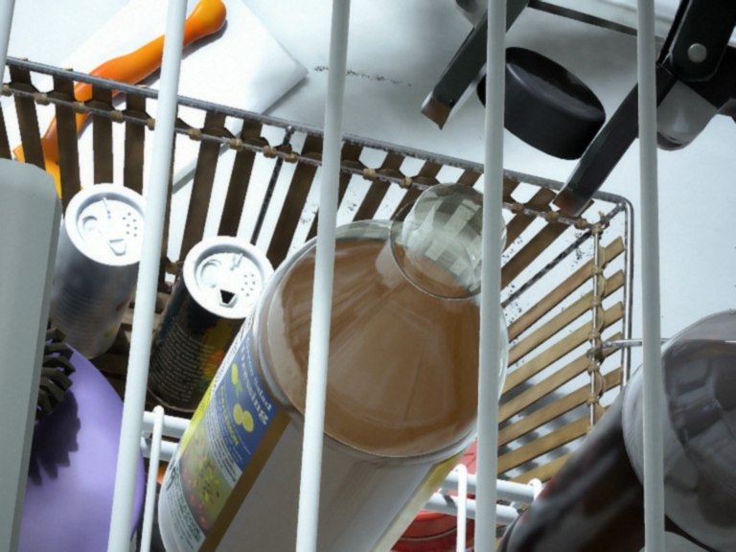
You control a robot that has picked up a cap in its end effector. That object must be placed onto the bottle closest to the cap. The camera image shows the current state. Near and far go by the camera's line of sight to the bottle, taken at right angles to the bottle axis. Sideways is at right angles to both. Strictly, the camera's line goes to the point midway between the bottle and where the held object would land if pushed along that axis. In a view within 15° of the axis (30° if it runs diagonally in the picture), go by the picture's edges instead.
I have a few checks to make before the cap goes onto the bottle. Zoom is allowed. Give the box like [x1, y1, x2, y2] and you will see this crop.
[370, 30, 700, 360]
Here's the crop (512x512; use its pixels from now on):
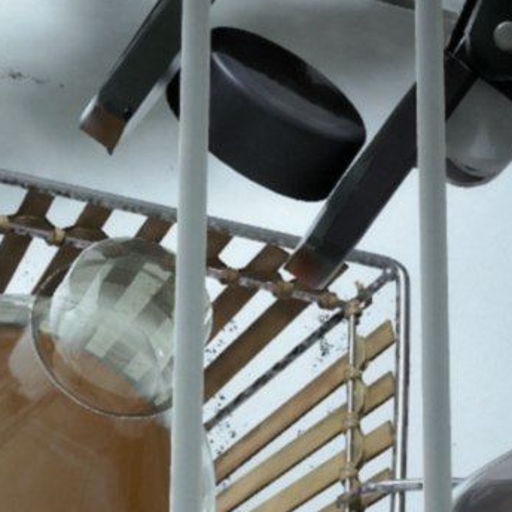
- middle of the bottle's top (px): (142, 299)
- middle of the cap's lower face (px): (247, 141)
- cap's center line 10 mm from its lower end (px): (283, 90)
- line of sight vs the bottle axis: 37°
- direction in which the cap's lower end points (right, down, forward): [-0.51, 0.76, 0.40]
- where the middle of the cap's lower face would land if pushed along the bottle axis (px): (180, 245)
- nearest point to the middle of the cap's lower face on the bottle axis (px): (208, 196)
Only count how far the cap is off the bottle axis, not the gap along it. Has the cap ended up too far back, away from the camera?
Yes
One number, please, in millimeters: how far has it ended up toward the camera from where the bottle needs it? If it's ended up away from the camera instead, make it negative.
-13.3 mm
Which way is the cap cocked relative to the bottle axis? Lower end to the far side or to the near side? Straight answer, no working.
near side
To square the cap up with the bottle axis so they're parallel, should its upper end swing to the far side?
no
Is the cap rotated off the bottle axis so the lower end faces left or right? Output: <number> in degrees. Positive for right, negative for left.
-2
